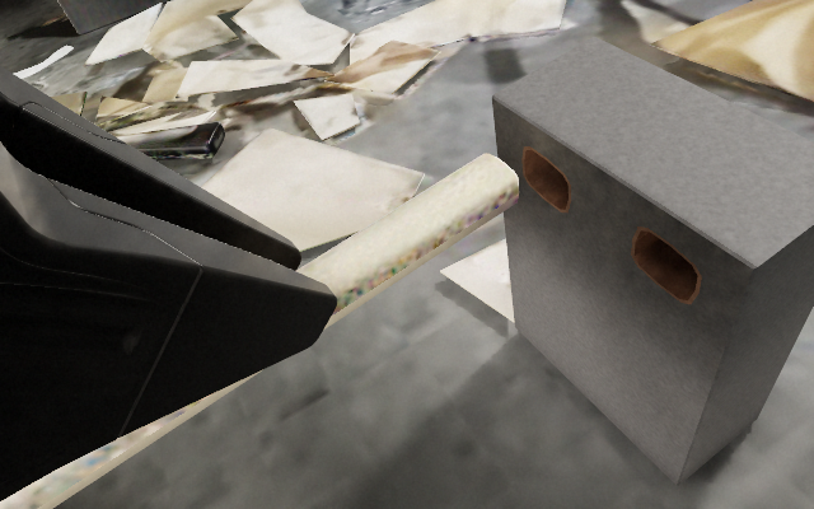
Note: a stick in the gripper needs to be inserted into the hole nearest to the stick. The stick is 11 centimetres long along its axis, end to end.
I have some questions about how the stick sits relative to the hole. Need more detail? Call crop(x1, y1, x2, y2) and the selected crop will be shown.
crop(330, 60, 610, 340)
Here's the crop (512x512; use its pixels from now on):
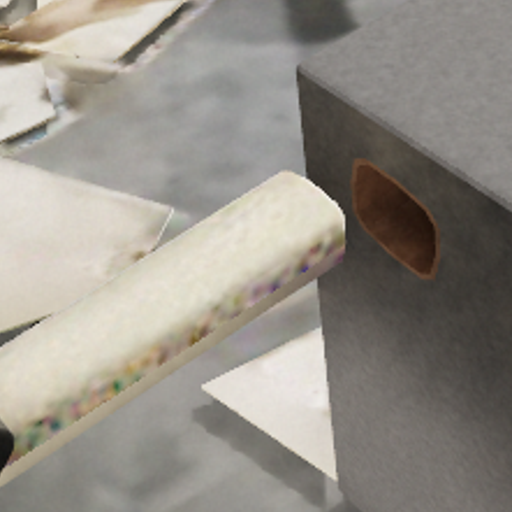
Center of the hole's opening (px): (394, 219)
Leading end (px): (321, 210)
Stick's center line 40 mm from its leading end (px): (23, 401)
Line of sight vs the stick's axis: 64 deg
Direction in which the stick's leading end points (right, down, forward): [0.81, -0.53, 0.25]
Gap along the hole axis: 9.3 mm
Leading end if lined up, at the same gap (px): (332, 258)
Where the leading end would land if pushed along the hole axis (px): (384, 170)

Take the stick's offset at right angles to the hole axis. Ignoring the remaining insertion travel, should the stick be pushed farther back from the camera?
Yes.

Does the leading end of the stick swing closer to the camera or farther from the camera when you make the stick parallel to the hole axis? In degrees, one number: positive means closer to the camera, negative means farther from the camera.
0

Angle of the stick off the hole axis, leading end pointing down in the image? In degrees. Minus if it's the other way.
-1
